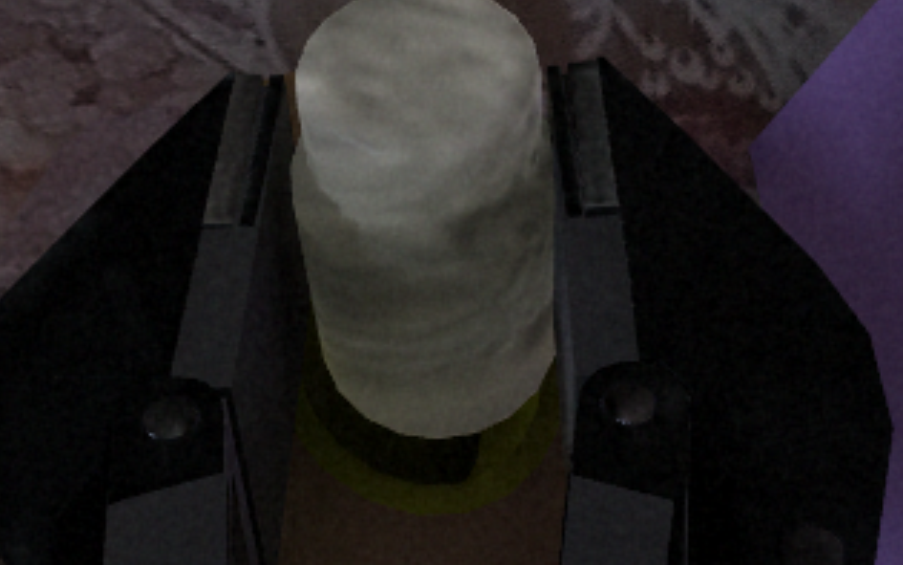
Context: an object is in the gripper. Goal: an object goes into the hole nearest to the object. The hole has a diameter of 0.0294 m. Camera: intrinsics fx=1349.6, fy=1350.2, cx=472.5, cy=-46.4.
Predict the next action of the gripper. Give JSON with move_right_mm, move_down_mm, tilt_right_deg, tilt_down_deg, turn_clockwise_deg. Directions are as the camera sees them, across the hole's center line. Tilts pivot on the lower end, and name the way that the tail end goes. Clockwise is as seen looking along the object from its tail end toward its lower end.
{"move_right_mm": -0.4, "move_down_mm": -0.3, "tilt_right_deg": 24, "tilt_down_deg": 8, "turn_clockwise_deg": 0}
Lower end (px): [440, 335]
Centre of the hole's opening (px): [421, 350]
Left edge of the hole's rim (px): [294, 329]
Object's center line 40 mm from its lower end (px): [419, 89]
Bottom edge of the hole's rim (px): [418, 485]
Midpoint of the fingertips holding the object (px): [424, 189]
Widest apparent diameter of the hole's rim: 269 px
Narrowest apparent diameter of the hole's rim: 233 px
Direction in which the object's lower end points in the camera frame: [0.03, 0.74, 0.67]
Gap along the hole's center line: 5.2 mm
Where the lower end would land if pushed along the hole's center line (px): [424, 352]
